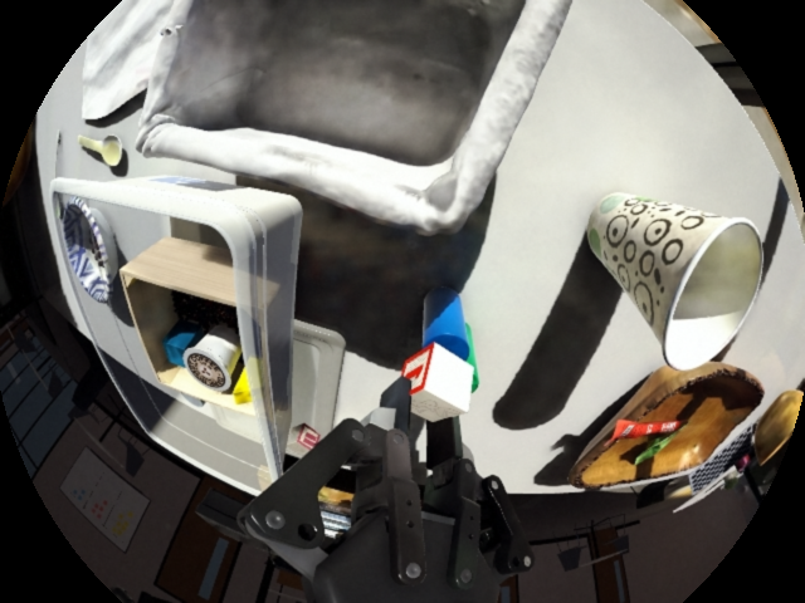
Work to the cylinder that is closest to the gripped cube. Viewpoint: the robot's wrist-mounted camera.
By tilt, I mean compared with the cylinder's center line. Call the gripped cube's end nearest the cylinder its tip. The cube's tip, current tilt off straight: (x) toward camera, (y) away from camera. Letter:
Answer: x

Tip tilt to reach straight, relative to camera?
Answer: 12° away from the camera.

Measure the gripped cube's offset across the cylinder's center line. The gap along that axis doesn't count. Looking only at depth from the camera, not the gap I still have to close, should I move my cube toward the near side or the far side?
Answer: Toward the near side.

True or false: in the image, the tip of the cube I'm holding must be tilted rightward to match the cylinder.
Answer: False

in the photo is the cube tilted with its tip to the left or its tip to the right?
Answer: right

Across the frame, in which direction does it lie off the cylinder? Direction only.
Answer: left

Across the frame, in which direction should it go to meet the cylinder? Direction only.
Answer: right

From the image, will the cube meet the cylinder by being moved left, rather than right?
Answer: No
